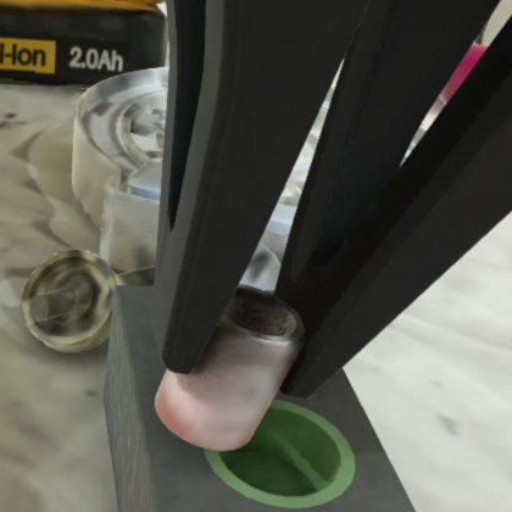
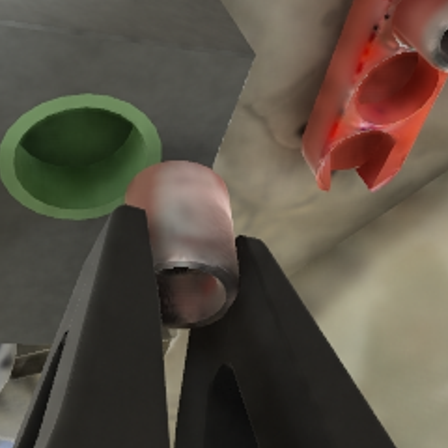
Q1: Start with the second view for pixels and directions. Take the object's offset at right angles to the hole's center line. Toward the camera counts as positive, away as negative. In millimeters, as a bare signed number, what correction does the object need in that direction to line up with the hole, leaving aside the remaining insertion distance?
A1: 5.2
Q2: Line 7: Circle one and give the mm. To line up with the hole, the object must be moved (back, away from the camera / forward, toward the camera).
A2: Forward, toward the camera, 5.2 mm
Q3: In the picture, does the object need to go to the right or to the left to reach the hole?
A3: It needs to go to the left.
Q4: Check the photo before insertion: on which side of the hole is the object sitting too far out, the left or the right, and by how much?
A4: The right, 11.2 mm
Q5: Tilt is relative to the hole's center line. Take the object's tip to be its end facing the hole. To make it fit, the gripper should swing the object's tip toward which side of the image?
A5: Left
